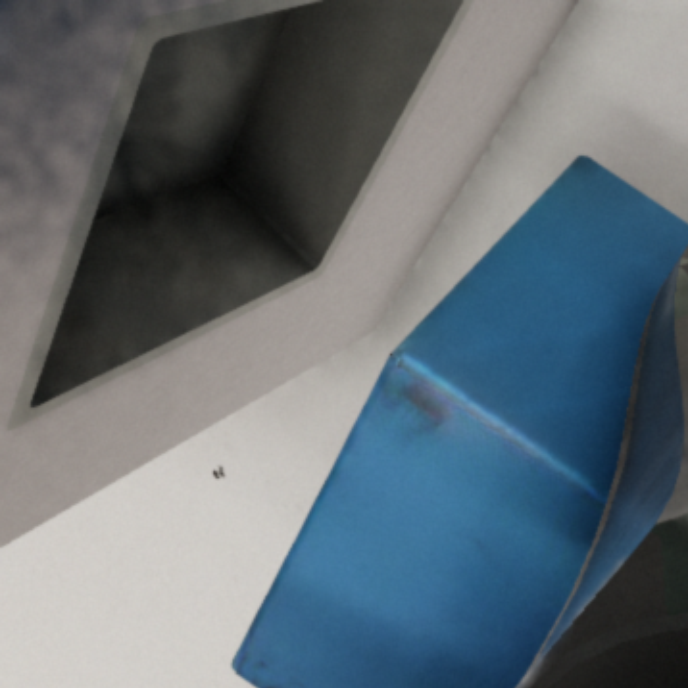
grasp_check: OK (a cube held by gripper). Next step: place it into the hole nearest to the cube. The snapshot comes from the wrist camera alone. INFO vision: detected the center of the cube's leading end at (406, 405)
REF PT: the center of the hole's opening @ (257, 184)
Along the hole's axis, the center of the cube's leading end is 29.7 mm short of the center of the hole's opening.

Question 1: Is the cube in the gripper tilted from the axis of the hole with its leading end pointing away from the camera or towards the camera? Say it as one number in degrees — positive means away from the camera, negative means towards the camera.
-4.8
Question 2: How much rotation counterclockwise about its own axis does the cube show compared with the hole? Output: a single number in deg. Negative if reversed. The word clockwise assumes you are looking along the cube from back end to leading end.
-1.6
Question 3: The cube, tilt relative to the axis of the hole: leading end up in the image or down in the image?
down
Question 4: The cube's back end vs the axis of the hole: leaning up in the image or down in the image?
up
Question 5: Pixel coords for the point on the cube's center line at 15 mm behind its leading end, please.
(518, 481)
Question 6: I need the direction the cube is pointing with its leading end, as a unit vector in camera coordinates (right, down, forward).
[-0.83, -0.56, 0.00]
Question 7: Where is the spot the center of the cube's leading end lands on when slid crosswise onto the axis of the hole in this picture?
(442, 367)
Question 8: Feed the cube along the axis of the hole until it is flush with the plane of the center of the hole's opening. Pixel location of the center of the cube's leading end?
(222, 222)
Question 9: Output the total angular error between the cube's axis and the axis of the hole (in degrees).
11.8
